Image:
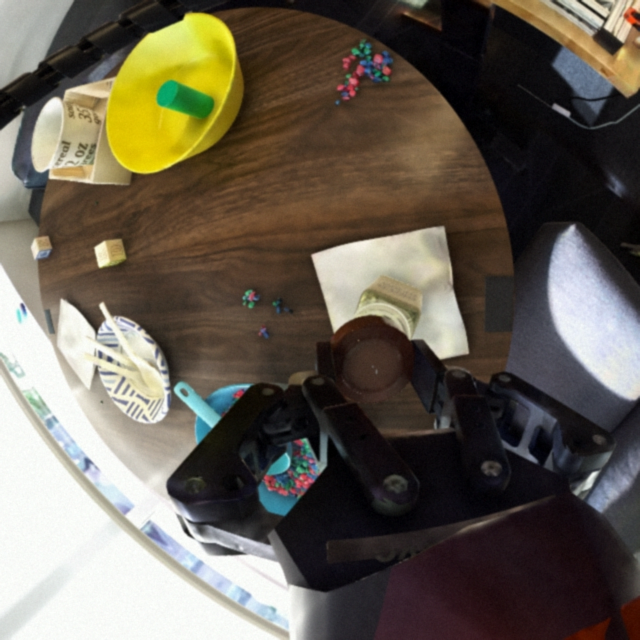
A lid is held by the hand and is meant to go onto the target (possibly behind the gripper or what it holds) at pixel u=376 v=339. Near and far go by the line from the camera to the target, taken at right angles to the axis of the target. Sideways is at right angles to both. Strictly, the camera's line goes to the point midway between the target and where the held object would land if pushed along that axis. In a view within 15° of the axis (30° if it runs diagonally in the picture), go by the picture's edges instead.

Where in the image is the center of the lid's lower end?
(369, 355)
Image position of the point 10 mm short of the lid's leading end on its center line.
(372, 364)
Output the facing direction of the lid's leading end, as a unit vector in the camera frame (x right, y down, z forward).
[-0.02, -0.33, 0.94]
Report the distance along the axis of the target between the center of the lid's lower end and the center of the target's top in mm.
25.9 mm
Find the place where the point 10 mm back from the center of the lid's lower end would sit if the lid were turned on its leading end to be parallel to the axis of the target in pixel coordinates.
(365, 363)
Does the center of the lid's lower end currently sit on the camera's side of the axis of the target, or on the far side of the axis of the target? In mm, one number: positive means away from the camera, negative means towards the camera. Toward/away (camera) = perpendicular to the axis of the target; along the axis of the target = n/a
0.1
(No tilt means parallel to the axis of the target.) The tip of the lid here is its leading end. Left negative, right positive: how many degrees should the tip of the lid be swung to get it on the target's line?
19°
